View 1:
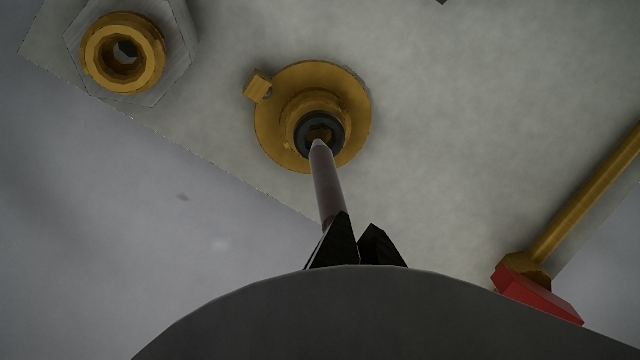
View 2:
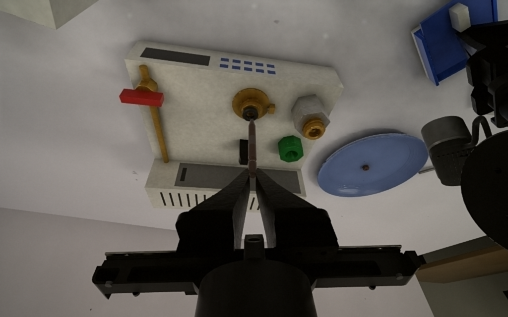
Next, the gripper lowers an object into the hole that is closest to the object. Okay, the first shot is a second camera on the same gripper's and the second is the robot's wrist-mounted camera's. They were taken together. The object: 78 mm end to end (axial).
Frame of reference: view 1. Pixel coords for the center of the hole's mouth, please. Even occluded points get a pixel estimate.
(319, 138)
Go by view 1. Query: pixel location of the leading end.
(317, 143)
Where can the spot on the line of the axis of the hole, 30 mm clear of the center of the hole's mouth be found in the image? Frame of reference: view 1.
(328, 172)
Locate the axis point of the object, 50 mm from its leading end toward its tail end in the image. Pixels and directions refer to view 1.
(333, 213)
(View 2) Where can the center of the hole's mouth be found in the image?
(250, 116)
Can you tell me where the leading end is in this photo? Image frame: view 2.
(251, 120)
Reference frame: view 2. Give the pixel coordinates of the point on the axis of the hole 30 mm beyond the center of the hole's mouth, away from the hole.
(250, 134)
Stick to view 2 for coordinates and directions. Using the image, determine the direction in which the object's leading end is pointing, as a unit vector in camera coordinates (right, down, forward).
[-0.01, -0.75, 0.66]
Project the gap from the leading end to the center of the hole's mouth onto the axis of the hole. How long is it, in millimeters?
6.5 mm
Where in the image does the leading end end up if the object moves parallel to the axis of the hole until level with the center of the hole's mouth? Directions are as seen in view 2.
(251, 116)
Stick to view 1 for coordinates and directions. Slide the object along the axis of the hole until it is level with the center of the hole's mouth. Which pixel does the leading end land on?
(315, 136)
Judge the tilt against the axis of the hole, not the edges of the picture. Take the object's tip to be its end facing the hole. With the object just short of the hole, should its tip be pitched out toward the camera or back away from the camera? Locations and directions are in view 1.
Back away from the camera
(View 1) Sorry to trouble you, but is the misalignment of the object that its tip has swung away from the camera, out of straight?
No
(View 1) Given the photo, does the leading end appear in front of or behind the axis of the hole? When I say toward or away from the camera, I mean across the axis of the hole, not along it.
In front
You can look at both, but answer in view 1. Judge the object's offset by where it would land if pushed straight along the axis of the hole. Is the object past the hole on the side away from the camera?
No
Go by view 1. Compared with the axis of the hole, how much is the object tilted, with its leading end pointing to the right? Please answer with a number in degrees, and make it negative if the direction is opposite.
0.6
